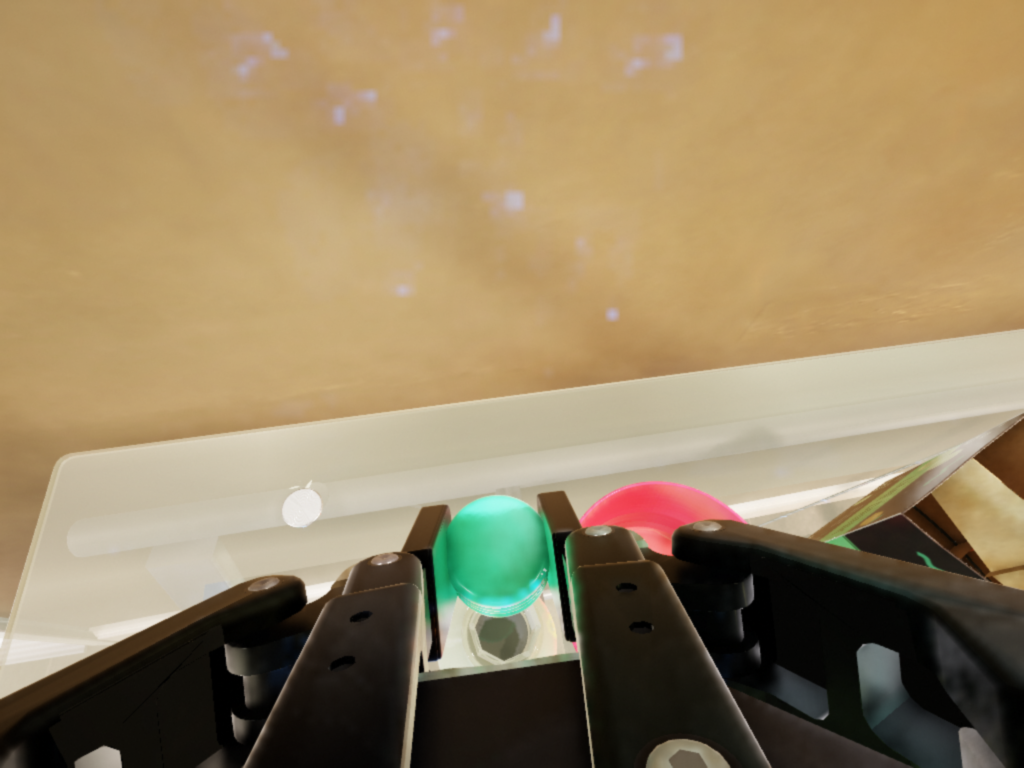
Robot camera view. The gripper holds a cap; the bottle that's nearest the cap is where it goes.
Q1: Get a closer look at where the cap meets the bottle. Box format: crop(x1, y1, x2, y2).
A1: crop(330, 440, 600, 710)
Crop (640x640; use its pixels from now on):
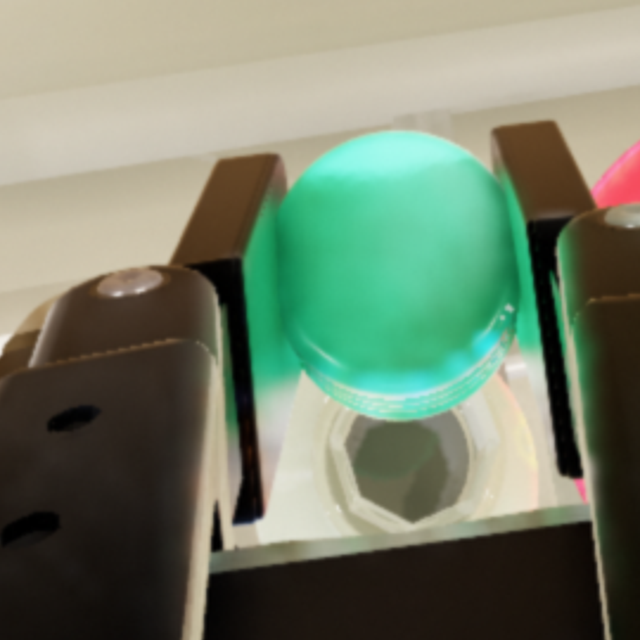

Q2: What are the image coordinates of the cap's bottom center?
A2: (402, 293)

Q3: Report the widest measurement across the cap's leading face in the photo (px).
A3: 245 px

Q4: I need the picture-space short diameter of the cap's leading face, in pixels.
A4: 235 px

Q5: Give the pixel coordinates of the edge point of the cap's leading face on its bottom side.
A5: (400, 422)

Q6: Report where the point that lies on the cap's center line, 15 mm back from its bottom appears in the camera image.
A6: (395, 255)

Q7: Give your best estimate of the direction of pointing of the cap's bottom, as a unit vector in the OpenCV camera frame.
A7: [0.03, 0.56, 0.83]

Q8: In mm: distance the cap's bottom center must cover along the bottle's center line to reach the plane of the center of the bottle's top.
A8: Can't tell exactly from nearly end-on: probably 10 to 27 mm. A side view would settle it.

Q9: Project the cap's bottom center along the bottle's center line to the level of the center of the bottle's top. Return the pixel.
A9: (395, 329)

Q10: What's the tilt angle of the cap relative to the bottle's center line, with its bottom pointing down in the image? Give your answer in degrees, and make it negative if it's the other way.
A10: +3

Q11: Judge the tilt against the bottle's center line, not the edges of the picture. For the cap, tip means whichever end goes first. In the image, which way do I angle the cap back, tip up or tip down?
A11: Tip up

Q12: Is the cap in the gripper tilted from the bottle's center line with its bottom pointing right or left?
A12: right

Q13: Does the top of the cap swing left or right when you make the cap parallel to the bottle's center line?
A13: right

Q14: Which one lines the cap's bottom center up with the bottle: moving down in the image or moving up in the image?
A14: down

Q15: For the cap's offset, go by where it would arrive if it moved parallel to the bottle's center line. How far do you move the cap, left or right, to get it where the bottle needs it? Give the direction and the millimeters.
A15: 2.6 mm right
